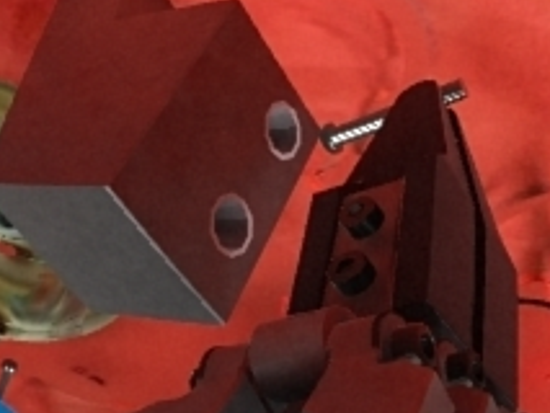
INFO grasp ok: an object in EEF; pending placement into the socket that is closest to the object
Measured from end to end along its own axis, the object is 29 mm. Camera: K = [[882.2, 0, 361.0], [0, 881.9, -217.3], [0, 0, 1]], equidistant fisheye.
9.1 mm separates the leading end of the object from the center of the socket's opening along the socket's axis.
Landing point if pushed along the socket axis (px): (284, 145)
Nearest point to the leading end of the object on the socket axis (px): (322, 126)
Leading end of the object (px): (324, 141)
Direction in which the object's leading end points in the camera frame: [-0.88, 0.44, 0.19]
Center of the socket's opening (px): (283, 130)
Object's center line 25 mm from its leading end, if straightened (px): (444, 127)

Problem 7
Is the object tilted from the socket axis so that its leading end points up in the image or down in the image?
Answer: Down

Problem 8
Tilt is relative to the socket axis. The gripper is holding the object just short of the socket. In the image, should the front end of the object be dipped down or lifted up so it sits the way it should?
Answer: up

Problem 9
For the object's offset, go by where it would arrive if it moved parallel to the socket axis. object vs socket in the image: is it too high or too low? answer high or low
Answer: low

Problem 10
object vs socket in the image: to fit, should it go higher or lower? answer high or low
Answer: high
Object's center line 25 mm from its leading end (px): (445, 95)

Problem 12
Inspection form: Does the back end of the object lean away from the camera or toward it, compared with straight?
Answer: The back end leans 10° away from the camera.

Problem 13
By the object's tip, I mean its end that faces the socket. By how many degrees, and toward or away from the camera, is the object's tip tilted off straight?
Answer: 10 degrees, toward the camera.
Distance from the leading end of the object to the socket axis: 2.9 mm
